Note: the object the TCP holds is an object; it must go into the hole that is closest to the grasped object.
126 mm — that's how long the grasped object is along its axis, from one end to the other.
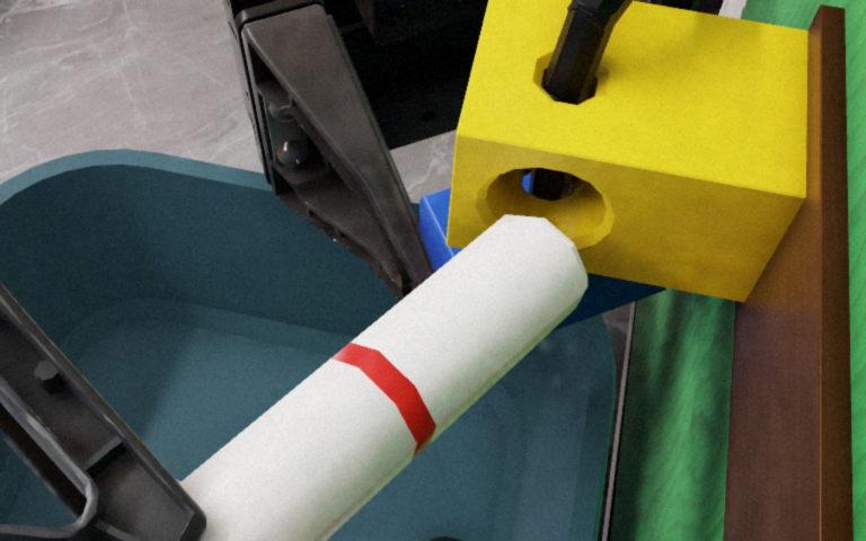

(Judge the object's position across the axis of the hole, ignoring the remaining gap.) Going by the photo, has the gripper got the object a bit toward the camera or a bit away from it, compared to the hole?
A bit away from the camera, 2 mm.
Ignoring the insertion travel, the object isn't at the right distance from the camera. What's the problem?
It's too far from the camera.
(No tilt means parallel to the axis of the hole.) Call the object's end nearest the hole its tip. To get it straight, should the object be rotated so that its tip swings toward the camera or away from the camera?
Toward the camera
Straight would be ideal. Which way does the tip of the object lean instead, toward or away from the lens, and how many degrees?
Away from the lens, 4.4°
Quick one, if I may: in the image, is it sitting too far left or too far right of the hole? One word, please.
right
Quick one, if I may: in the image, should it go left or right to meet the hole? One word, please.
left
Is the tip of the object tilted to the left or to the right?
The tip is tilted to the right.
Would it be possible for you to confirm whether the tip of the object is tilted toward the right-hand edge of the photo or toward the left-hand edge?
It is tilted toward the right-hand edge.
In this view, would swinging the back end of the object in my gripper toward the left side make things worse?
Yes
